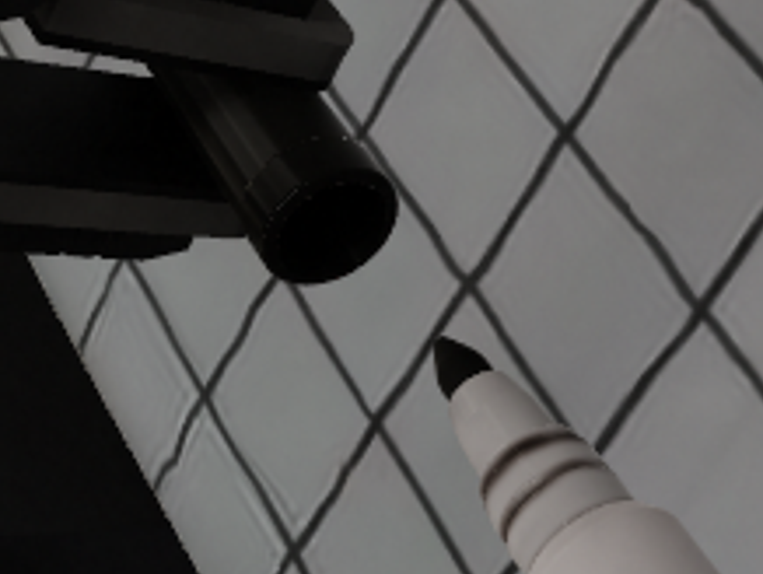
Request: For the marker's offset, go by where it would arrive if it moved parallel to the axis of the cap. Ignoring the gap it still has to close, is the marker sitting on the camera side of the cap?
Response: Yes

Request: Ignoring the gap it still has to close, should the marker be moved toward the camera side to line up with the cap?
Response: No

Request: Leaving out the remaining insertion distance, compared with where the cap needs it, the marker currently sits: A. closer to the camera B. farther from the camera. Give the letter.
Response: A
